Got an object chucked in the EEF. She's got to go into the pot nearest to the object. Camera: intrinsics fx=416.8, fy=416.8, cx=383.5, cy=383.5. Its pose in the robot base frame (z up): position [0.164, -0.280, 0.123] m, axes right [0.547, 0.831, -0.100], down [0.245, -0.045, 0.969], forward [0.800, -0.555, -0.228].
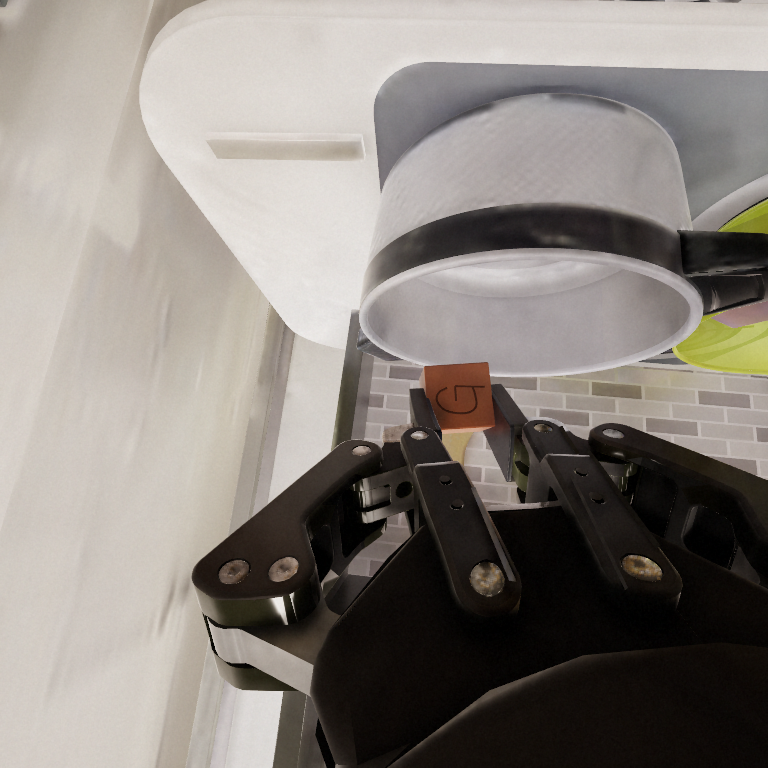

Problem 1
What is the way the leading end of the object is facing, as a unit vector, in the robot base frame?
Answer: [-0.12, -0.11, -0.99]

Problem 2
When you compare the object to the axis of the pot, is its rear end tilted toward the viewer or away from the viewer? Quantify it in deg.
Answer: Away, 4 degrees

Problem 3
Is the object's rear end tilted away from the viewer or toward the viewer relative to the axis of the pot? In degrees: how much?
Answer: Away, 4 degrees

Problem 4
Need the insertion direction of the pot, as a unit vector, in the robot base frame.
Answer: [0.00, 0.00, -1.00]

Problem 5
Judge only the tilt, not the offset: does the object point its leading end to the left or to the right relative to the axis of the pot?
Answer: Left

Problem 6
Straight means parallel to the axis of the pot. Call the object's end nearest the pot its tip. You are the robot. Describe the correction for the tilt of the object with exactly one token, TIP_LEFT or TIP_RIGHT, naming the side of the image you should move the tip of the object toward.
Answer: TIP_RIGHT

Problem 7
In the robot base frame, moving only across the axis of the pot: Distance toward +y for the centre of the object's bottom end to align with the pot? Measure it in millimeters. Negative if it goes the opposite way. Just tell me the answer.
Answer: +21

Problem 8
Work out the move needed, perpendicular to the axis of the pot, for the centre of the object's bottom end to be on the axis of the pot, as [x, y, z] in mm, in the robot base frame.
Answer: [10.4, 20.6, 0.0]

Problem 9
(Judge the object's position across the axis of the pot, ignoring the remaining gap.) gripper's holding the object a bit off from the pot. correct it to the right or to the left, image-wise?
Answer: to the right

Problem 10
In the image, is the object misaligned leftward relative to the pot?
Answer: Yes

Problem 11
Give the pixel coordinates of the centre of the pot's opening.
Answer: (511, 337)

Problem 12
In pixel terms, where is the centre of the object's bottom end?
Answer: (451, 370)

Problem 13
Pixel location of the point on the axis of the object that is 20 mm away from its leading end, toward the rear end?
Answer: (456, 419)

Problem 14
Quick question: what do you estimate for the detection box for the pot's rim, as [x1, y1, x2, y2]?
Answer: [367, 261, 691, 376]

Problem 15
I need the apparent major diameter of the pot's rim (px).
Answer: 325 px

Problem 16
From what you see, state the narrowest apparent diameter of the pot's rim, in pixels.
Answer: 114 px

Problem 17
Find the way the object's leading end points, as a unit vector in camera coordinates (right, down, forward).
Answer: [-0.06, -0.98, 0.19]

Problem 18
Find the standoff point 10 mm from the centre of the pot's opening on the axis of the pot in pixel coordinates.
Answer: (510, 361)

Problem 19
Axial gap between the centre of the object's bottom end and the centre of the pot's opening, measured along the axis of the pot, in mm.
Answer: 16 mm

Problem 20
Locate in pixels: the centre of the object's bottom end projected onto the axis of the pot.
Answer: (509, 374)

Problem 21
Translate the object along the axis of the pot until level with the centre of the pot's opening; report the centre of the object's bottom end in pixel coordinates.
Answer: (453, 334)

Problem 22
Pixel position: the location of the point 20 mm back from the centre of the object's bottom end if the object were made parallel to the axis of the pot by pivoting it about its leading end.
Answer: (448, 419)

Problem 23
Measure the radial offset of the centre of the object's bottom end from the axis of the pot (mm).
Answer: 23 mm
